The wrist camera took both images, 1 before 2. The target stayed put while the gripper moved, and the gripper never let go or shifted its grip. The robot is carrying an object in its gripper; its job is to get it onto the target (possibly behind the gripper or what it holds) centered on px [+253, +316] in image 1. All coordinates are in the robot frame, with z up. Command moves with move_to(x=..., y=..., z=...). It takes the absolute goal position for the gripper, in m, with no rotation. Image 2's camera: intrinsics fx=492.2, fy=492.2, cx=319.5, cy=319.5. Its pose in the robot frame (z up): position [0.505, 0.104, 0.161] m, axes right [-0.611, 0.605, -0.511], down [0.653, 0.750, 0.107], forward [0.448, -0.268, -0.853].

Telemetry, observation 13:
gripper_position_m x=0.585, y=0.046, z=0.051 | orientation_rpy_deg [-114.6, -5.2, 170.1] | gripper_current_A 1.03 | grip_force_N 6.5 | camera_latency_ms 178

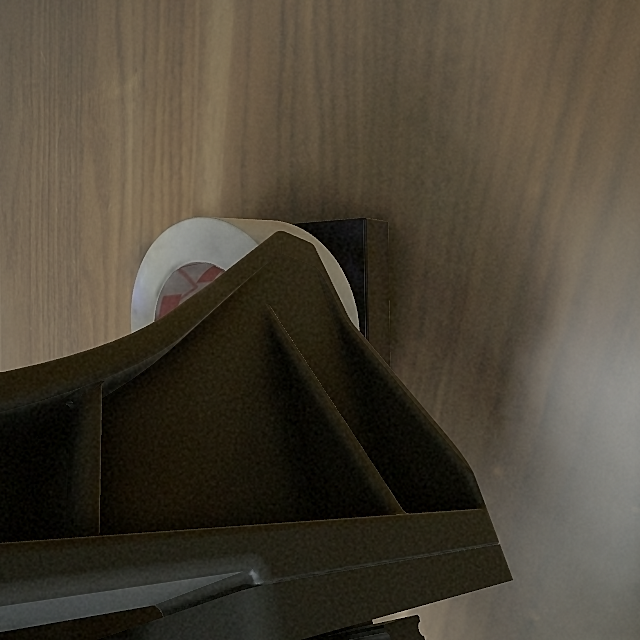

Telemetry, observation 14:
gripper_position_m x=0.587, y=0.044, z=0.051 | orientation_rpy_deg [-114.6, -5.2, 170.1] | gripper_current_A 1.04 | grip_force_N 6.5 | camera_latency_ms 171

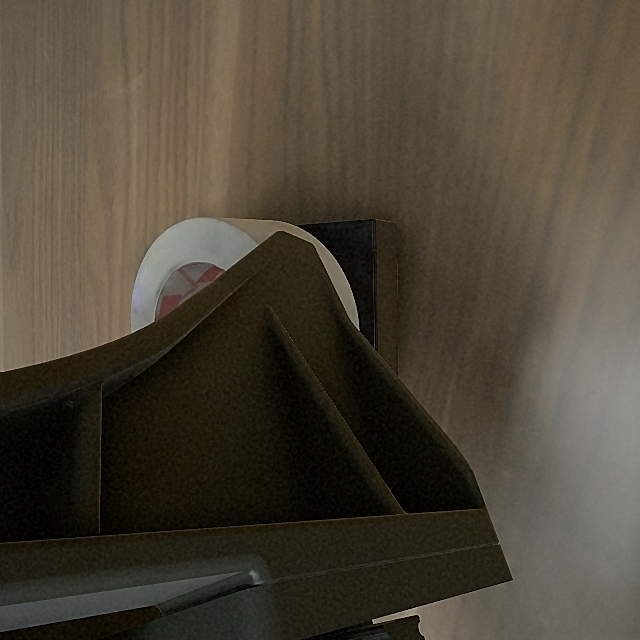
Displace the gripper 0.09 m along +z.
move_to(x=0.587, y=0.044, z=0.141)

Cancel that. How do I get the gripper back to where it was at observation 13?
move_to(x=0.585, y=0.046, z=0.051)

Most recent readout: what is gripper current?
1.04 A
